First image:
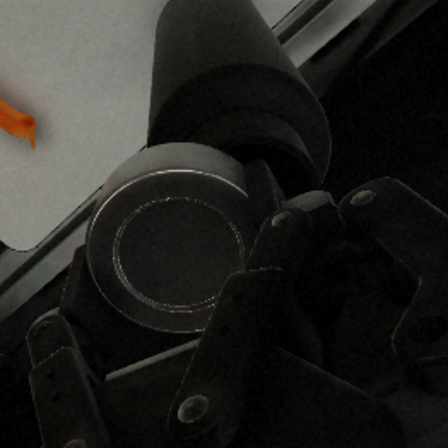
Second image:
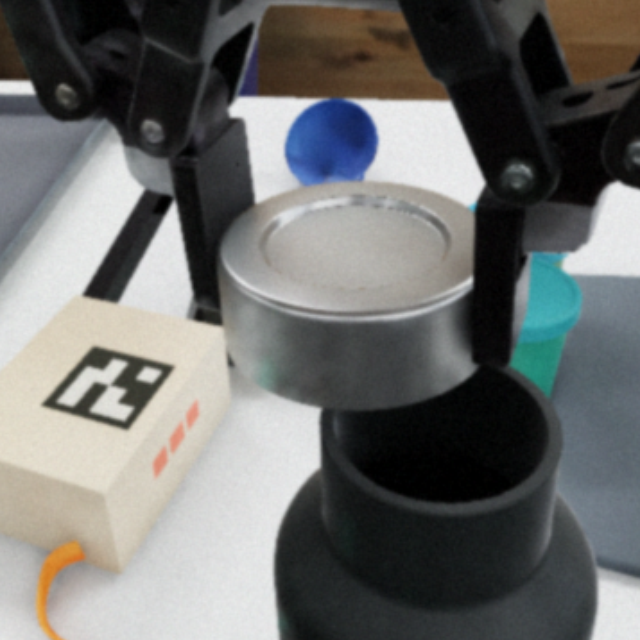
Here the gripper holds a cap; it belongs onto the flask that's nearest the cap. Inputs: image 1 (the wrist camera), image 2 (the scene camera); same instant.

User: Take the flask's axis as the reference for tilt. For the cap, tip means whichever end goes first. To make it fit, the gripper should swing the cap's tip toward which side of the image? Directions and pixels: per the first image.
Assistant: Left
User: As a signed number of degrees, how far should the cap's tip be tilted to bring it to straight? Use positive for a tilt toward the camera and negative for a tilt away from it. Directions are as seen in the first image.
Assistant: +2°
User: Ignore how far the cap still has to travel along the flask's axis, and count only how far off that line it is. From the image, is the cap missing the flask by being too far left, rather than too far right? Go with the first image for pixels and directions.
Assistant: Yes
